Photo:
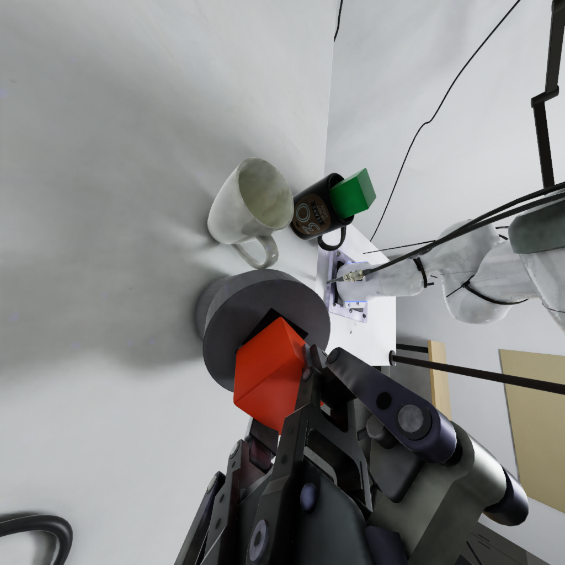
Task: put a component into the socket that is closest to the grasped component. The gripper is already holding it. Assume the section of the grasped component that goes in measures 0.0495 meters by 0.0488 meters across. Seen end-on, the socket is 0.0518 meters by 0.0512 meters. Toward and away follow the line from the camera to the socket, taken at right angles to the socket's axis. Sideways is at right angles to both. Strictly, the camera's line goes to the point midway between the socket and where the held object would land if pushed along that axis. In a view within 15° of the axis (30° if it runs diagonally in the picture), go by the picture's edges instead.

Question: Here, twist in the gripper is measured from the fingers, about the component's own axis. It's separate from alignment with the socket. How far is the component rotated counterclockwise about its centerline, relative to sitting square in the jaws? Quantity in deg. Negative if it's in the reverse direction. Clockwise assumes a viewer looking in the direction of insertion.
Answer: -11
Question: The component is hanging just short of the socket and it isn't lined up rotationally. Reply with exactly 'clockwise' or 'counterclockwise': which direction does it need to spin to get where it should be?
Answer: counterclockwise
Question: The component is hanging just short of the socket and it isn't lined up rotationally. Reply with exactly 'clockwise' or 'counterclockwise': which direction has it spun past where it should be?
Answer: clockwise
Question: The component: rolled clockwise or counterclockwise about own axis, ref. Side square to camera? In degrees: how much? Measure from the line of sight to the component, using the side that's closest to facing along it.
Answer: Counterclockwise, 28°
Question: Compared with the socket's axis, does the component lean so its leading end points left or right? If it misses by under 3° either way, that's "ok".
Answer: Right
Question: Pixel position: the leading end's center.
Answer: [275, 349]
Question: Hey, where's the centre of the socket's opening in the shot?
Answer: [273, 342]
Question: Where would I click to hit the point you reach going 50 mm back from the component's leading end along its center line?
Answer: [286, 399]
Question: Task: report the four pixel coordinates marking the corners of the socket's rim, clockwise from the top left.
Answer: [271, 307], [308, 333], [276, 373], [234, 352]
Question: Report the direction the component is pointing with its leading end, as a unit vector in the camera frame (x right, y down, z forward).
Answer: [-0.18, -0.31, 0.93]
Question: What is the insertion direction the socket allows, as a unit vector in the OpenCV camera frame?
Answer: [-0.31, -0.27, 0.91]
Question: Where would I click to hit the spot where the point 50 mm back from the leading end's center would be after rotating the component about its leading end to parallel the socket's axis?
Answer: [296, 395]
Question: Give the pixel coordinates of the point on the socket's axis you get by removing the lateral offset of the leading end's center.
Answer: [276, 347]
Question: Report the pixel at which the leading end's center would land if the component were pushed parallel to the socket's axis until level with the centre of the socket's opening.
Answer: [273, 344]
